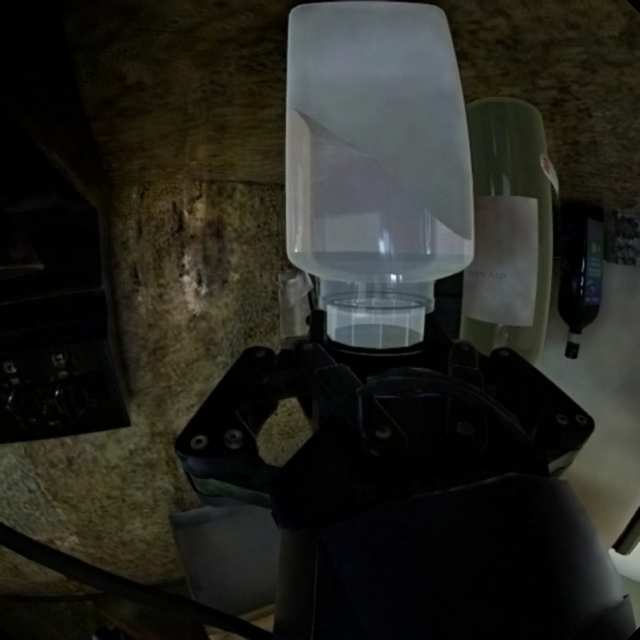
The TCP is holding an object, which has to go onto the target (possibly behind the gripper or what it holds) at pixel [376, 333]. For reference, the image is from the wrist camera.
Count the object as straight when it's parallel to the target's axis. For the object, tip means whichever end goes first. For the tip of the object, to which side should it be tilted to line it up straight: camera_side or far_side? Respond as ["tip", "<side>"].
["tip", "camera_side"]
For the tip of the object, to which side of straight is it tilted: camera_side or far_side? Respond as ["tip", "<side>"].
["tip", "far_side"]
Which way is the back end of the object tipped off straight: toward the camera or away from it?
The back end is tipped toward the camera.
